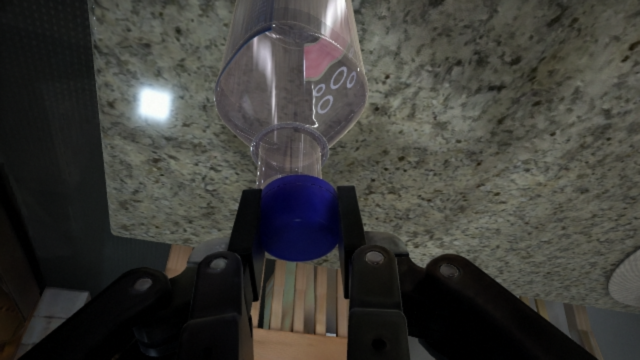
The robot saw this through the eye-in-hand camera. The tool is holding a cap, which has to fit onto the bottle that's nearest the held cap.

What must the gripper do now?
Move the cap 3.8 mm left and 2.7 mm to the near side. Then push it straight on.
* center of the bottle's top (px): (289, 192)
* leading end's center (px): (299, 200)
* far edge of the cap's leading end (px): (298, 222)
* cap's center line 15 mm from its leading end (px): (299, 233)
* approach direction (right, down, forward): [-0.03, -0.77, 0.64]
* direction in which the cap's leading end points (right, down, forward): [-0.04, -0.75, 0.66]
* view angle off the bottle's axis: 52°
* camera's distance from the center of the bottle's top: 14.3 cm
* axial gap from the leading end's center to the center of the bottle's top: 1.5 mm
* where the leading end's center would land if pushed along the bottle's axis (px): (299, 197)
